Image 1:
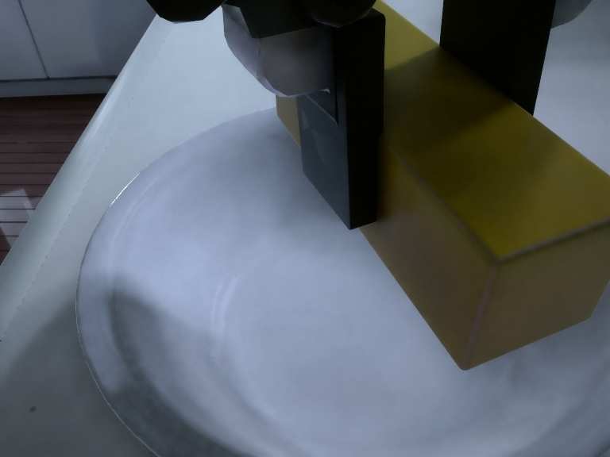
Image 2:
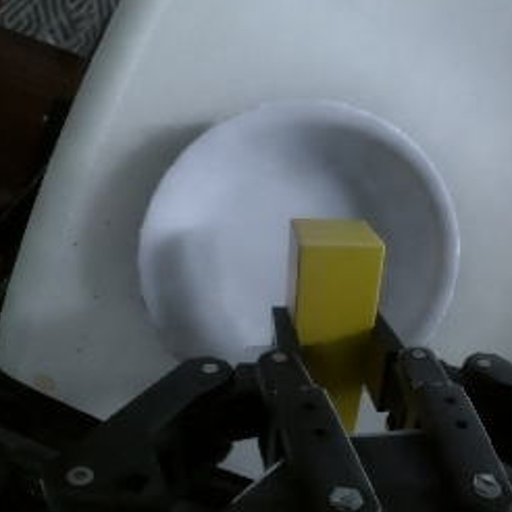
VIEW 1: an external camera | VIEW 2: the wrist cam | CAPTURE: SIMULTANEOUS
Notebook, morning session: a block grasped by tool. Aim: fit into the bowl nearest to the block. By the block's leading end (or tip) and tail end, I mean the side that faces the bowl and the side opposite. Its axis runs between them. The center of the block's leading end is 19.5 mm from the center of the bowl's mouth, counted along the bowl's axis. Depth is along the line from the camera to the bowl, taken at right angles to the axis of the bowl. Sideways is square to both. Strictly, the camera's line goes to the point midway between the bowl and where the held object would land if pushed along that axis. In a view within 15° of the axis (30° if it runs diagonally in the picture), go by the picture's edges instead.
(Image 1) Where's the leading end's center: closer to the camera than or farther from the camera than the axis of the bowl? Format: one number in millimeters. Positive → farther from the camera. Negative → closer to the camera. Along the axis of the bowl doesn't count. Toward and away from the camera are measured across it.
-9.8
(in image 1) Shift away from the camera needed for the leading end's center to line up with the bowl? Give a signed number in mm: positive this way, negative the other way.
9.8
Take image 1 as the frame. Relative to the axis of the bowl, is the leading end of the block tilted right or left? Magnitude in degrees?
left, 2 degrees
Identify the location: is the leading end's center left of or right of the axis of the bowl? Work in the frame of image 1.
right
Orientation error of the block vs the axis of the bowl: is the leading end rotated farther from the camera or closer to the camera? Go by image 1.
farther
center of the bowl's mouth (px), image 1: (360, 233)
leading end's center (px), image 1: (404, 199)
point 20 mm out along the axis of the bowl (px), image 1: (362, 168)
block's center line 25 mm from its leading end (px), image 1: (418, 95)
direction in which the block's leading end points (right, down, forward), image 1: [0.02, 0.72, 0.70]
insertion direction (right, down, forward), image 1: [0.04, 0.74, 0.67]
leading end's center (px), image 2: (318, 321)
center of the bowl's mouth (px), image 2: (305, 271)
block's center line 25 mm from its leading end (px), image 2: (330, 357)
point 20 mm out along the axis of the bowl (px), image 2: (313, 290)
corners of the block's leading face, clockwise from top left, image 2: (289, 217), (363, 219), (339, 404), (278, 406)
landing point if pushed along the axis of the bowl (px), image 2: (311, 301)
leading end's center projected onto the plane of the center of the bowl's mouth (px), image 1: (398, 263)
